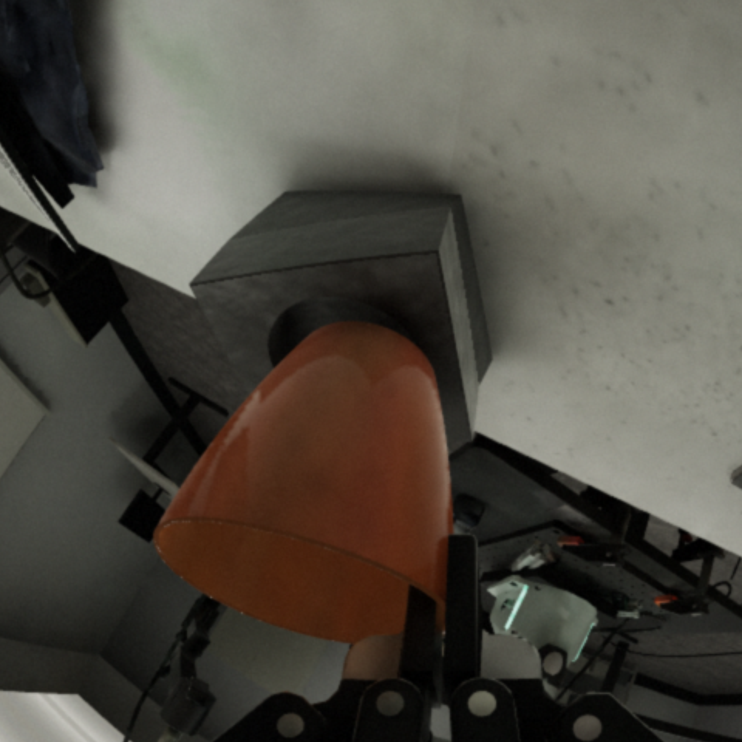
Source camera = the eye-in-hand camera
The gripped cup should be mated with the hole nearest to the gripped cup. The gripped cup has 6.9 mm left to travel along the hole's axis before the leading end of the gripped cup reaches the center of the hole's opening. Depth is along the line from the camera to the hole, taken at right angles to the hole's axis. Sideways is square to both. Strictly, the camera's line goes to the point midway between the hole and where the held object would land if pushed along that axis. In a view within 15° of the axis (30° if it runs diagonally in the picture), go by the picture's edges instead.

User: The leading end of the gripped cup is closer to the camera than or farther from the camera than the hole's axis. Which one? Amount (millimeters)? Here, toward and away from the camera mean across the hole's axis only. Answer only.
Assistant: 5 mm closer
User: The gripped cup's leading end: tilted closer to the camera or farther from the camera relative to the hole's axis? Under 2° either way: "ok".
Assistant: ok
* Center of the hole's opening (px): [344, 365]
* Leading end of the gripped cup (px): [365, 376]
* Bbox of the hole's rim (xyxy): [268, 297, 425, 420]
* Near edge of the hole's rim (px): [366, 304]
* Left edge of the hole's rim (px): [268, 337]
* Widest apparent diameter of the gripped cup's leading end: 144 px
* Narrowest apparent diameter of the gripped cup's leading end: 100 px
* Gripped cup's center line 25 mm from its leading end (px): [347, 432]
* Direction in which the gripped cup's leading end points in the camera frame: [0.14, -0.73, 0.67]
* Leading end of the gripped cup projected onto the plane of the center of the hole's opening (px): [370, 363]
